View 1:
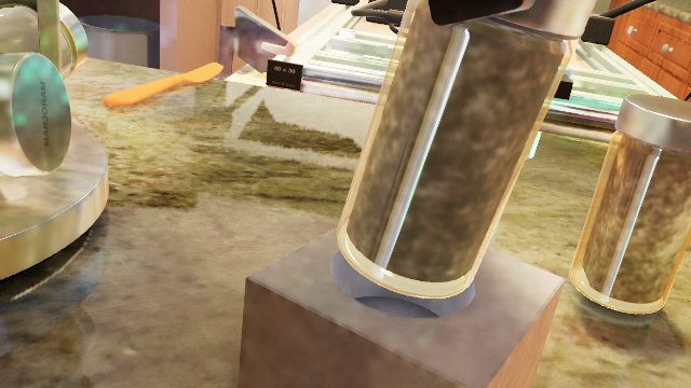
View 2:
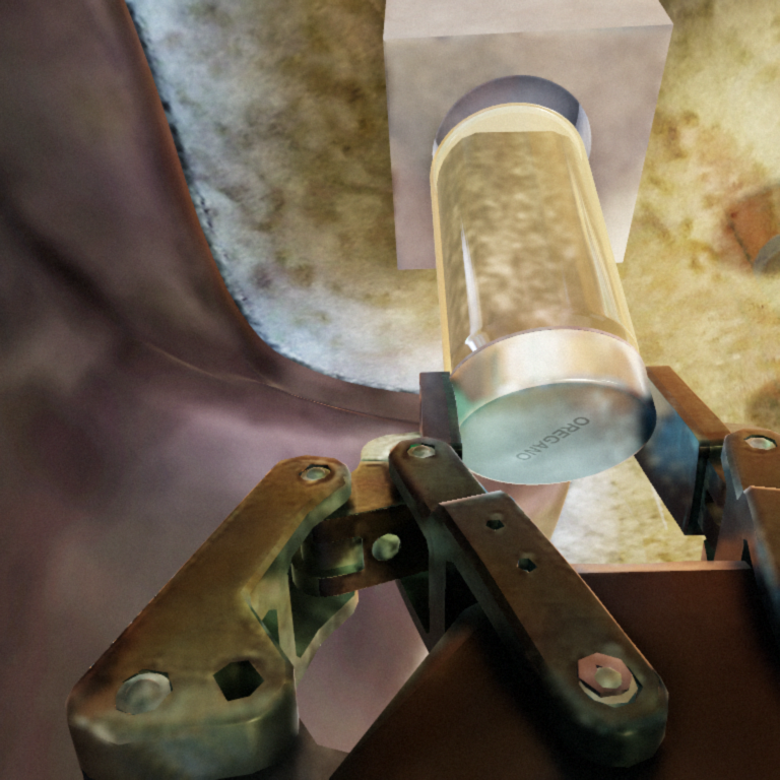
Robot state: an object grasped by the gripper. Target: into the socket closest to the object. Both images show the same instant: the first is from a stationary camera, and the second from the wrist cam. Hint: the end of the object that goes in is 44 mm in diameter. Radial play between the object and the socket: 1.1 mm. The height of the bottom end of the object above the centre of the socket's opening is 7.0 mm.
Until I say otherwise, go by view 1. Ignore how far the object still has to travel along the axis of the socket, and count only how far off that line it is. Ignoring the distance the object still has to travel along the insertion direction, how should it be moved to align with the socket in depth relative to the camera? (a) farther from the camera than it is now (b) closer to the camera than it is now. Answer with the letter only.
a
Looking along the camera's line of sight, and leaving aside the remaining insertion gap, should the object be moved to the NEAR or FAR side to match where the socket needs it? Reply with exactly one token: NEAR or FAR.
FAR
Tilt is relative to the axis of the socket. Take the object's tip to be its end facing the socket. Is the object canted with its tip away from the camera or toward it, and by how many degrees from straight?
Tip away from the camera, 2°
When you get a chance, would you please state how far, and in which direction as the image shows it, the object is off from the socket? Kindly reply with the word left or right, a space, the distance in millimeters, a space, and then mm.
left 0.9 mm
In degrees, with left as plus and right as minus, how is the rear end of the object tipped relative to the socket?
-9°
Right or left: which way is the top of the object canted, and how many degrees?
Right, 9 degrees
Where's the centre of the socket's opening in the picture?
(402, 274)
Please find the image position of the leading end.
(402, 257)
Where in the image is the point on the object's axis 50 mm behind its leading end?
(457, 110)
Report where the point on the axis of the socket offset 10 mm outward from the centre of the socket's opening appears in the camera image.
(407, 247)
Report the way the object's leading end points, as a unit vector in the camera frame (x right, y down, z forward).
[-0.26, 0.86, 0.44]
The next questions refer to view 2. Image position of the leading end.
(505, 166)
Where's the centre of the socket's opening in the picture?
(511, 153)
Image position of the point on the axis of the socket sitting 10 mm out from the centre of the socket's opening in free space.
(514, 171)
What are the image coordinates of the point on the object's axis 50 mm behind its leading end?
(527, 295)
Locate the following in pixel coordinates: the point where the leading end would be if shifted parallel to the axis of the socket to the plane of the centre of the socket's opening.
(503, 153)
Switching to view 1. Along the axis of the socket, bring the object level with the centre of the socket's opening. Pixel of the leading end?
(399, 277)
